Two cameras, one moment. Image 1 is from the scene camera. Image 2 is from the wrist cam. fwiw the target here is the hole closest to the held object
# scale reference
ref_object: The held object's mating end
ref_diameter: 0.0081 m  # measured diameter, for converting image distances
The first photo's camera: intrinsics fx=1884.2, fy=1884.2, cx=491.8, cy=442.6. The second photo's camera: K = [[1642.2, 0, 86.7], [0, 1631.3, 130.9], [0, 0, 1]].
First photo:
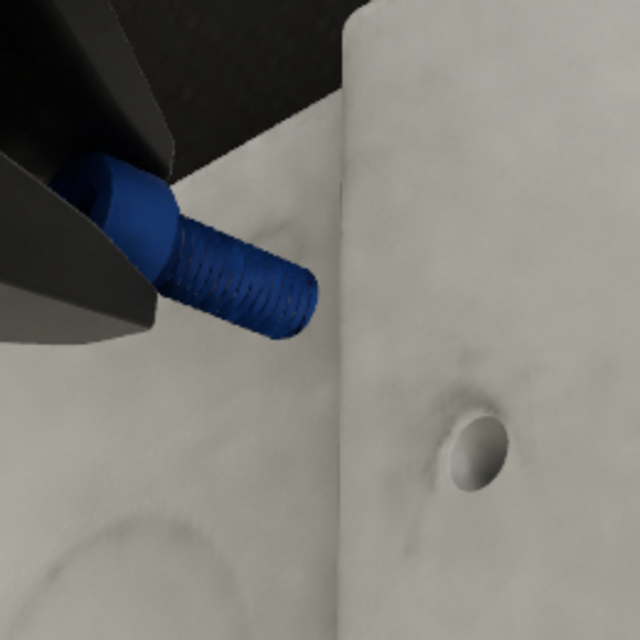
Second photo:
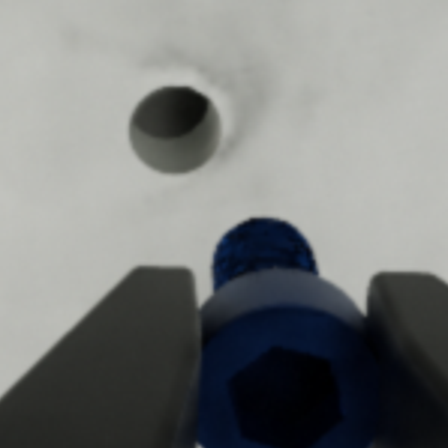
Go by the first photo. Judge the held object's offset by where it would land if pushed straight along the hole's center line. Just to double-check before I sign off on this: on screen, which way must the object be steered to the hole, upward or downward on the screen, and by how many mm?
Downward, 5.6 mm
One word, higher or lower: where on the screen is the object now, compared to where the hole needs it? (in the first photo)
higher
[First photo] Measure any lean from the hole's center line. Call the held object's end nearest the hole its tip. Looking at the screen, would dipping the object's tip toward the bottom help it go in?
Yes
